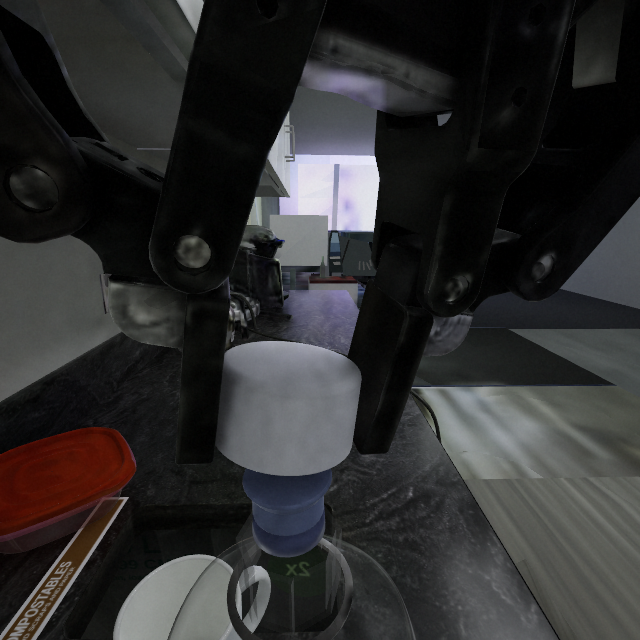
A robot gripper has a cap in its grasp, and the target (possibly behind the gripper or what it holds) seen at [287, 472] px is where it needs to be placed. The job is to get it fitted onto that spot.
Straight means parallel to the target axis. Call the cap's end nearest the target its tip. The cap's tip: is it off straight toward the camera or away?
Toward, by 2°.
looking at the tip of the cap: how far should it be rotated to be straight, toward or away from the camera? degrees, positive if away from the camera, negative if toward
+2°
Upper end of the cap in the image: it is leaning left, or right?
right
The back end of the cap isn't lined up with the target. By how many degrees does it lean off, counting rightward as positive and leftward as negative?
+7°
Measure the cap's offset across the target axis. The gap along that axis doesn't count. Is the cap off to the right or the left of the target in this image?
The left
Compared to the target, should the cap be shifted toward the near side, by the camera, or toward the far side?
Toward the near side, 2.2 mm.
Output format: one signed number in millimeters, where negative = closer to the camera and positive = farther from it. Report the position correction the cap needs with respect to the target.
-2.2
